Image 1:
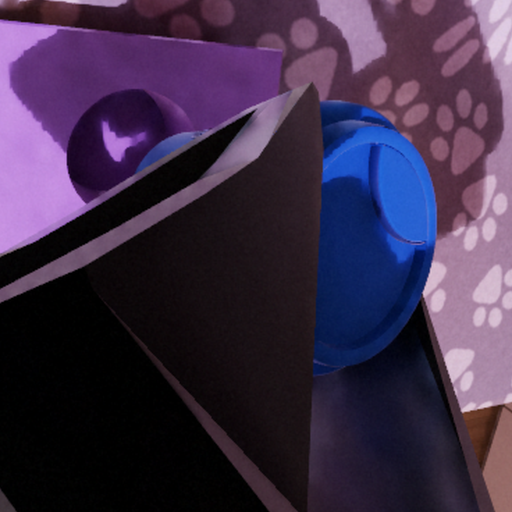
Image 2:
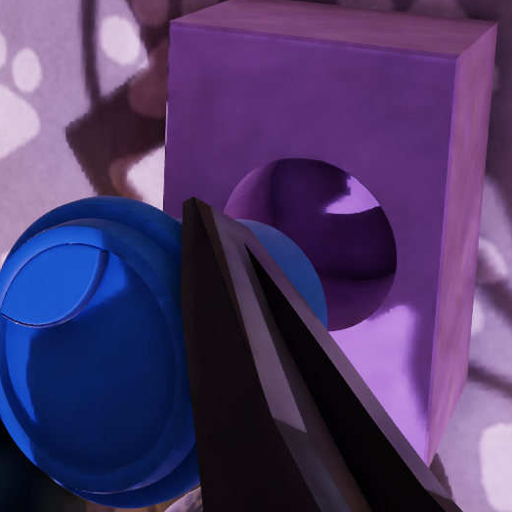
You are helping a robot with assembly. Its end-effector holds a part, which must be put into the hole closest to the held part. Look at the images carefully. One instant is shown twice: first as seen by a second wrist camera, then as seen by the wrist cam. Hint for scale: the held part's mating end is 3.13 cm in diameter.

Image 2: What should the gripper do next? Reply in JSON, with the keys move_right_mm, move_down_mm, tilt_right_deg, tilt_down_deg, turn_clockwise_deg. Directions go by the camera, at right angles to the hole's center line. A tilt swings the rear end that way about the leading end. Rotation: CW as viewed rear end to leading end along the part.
{"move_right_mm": -1.6, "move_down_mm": 1.2, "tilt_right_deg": 8, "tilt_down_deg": 12, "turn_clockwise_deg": 0}
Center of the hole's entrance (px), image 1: [136, 156]
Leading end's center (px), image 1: [187, 201]
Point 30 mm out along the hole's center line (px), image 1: [177, 189]
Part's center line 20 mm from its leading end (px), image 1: [251, 217]
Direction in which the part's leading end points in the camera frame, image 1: [-0.63, -0.11, 0.77]
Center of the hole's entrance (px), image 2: [305, 244]
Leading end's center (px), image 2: [250, 306]
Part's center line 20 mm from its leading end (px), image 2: [183, 326]
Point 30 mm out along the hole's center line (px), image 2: [245, 305]
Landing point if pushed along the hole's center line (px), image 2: [314, 240]
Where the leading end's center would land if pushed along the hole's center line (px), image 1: [141, 162]
